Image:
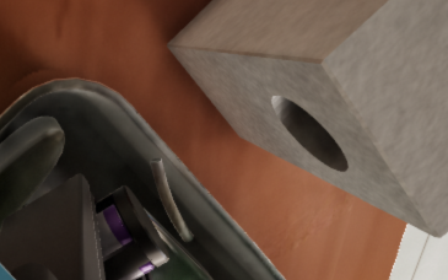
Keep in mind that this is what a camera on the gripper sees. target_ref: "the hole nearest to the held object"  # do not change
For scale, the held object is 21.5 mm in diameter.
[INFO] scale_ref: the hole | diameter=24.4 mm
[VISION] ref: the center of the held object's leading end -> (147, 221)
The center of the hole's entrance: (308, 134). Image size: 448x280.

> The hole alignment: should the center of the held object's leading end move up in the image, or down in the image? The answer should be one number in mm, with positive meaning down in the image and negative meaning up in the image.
10.2
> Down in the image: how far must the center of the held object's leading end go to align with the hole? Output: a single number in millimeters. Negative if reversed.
10.2
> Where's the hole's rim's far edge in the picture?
(297, 141)
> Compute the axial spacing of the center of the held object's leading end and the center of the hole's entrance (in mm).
42.4
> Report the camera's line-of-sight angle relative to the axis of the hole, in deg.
75
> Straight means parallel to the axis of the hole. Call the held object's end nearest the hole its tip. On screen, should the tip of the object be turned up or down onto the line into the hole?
up
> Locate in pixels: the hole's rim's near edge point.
(321, 125)
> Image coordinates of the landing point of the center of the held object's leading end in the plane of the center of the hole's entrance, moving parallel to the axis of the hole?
(280, 100)
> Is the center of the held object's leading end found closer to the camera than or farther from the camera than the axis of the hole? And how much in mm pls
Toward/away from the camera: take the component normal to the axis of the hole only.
2.8 mm closer
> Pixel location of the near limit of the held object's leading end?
(142, 223)
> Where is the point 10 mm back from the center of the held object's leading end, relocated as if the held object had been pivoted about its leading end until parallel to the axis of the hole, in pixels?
(118, 248)
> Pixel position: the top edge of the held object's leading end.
(125, 184)
